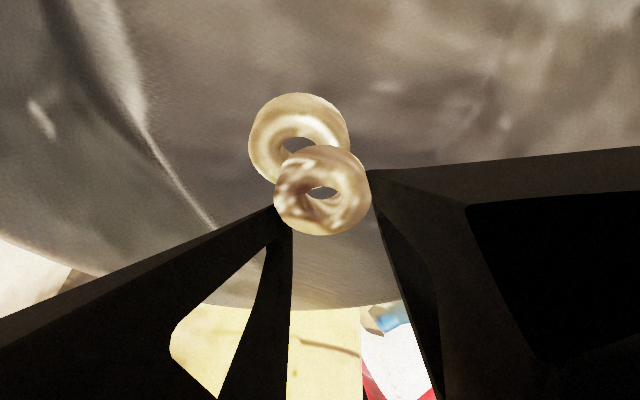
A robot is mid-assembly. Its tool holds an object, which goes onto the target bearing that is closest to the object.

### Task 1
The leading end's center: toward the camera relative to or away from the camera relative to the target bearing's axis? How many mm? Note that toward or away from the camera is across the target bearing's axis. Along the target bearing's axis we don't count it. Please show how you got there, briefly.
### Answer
Leading end at [321, 185], target bearing at [299, 154]
Gap along the axis ≈ 12.0 mm
Pushed straight on, it lands at [321, 165]
Its miss has a component of 10.8 px away from the camera
Scale that way ≈ 1.98 px/mm
Offset = 10.8 / 1.98 = 5.5 mm
=> Away, 5.5 mm
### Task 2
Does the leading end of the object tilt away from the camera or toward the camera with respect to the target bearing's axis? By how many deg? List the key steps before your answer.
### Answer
If it were straight, the object would be seen about 44° from end-on
It's seen about 36° from end-on
Its back end leans 44 - 36 = 8° toward the camera, so its leading end points away from the camera
=> Away, 8°
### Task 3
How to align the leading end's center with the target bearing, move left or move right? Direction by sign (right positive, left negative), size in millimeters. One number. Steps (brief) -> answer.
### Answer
Leading end at [321, 185], target bearing at [299, 154]
Gap along the axis ≈ 12.0 mm
Pushed straight on, it lands at [321, 165]
Its miss has a component of 21.2 px right
Scale that way ≈ 2.47 px/mm
Offset = 21.2 / 2.47 = 8.6 mm
=> -8.6
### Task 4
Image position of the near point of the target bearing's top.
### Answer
[298, 105]
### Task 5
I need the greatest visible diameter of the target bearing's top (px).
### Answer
103 px
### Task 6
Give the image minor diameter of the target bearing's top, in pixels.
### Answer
84 px
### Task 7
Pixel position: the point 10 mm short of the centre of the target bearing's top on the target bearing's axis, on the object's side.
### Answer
[298, 170]
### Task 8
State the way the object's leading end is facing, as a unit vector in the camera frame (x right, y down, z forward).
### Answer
[-0.02, -0.64, 0.77]
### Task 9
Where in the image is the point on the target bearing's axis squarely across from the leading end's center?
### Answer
[298, 174]
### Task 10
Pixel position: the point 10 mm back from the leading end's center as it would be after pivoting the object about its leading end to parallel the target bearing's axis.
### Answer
[322, 205]
